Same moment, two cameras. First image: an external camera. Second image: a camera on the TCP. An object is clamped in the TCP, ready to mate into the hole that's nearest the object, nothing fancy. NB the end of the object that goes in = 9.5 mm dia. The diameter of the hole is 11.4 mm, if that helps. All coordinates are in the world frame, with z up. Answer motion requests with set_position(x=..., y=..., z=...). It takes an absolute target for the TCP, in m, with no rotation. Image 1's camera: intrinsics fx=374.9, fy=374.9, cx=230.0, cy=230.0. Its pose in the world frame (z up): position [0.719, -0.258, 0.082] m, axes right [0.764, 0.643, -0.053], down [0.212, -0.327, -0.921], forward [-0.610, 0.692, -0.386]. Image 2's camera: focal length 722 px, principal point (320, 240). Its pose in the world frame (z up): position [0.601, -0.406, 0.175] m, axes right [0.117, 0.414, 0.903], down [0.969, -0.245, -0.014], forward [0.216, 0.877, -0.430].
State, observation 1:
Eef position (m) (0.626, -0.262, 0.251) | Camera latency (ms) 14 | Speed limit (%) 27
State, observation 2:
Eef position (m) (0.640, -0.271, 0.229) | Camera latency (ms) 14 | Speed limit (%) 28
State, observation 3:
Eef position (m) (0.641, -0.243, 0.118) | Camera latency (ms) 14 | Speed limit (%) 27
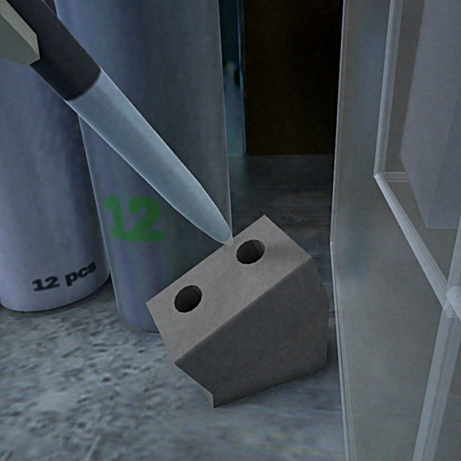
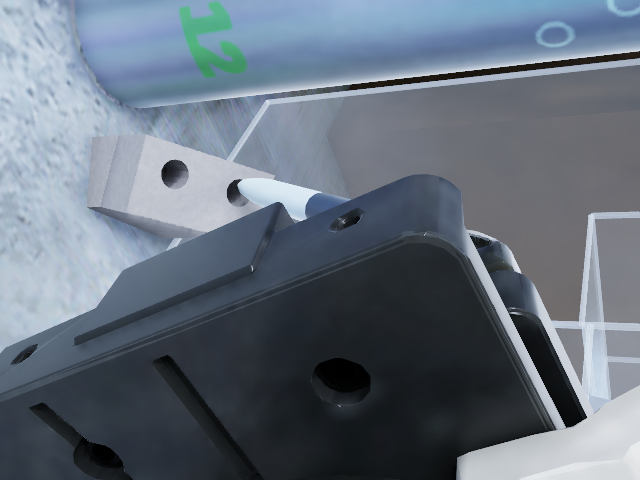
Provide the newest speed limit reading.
27%
